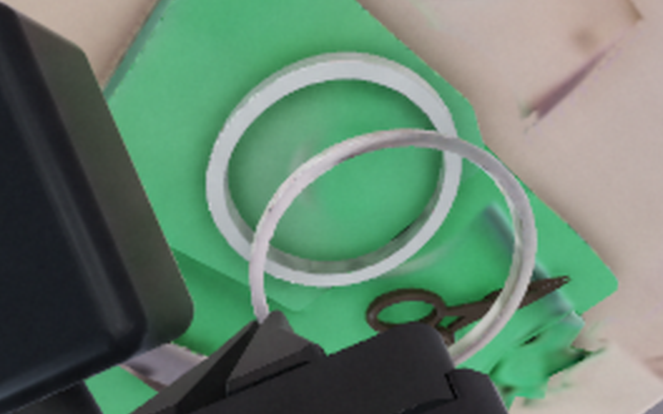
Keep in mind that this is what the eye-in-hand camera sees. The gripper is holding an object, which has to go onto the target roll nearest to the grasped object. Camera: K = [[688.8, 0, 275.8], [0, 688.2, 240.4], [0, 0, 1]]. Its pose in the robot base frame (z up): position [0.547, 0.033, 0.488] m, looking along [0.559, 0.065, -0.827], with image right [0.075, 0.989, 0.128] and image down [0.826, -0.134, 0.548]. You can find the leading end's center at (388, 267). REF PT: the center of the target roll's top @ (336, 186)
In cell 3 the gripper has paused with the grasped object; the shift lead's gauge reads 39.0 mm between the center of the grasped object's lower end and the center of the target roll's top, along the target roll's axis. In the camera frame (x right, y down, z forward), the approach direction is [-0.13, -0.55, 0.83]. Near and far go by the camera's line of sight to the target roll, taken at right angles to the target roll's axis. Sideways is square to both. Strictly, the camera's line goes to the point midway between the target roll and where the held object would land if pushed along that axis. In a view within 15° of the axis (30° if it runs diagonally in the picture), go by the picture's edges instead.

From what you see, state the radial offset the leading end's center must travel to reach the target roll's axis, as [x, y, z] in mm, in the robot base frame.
[-7.5, -7.7, 0.0]

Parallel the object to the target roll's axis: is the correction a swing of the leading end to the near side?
yes

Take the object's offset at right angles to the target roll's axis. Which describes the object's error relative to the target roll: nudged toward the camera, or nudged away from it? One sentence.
It's nudged away from the camera.

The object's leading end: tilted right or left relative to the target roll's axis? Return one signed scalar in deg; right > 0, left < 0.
0.7

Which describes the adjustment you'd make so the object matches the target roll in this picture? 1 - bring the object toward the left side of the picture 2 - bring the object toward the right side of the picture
1

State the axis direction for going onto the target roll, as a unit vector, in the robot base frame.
[0.00, 0.00, -1.00]

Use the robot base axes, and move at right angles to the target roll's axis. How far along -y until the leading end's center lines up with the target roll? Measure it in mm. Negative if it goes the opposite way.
7.7

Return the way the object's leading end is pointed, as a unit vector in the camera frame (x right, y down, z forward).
[-0.05, -0.42, 0.90]

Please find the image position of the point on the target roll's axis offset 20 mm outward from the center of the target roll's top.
(349, 216)

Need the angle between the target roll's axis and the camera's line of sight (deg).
31.4

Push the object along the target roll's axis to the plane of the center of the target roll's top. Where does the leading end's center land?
(358, 202)
